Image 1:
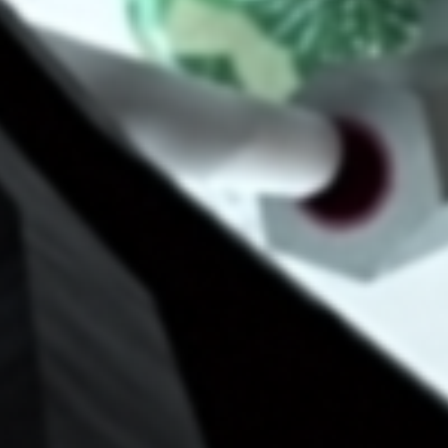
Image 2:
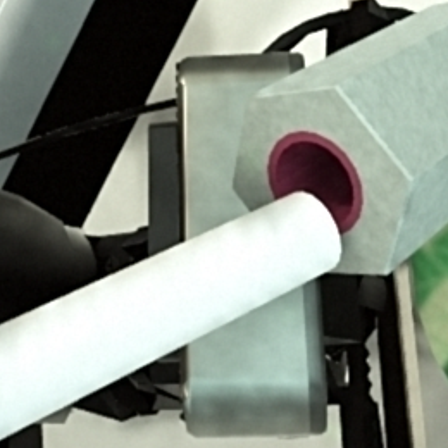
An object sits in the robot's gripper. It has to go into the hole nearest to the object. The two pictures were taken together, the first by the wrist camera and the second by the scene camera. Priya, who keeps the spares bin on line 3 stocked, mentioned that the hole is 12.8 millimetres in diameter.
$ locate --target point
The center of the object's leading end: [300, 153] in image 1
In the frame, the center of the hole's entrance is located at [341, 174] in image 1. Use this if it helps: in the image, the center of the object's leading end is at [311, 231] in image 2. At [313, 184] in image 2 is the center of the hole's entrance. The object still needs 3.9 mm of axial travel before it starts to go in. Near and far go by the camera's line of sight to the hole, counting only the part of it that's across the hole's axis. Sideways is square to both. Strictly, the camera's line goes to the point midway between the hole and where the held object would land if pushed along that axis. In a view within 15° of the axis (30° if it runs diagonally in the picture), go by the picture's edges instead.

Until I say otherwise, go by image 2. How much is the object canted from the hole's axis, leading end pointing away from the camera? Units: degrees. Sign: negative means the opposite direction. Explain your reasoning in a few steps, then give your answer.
Leading end at [311, 231]
30 mm back along its center line: [124, 321]
If it were straight, that would be at [164, 336]
The difference has a component of 33.2 px away from the camera
At about 5.0 px/mm, that's 33.2 / 5.0 = 6.6 mm
Its tail end leans asin(6.6 / 30) = 13° that way, so its leading end points toward the camera
=> -13

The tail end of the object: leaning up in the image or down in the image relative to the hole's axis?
up

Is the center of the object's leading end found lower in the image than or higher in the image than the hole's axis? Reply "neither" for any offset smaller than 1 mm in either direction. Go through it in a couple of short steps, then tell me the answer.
Leading end at [311, 231], hole at [313, 184]
Gap along the axis ≈ 3.9 mm
Pushed straight in, it lands at [327, 220]
Its miss has a component of 37.0 px down in the image
Scale that way ≈ 7.3 px/mm
Offset = 37.0 / 7.3 = 5.1 mm
=> lower
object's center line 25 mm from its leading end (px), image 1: [242, 141]
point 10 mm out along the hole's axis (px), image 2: [271, 212]
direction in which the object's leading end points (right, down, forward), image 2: [0.81, -0.30, 0.50]
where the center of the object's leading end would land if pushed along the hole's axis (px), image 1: [313, 150]
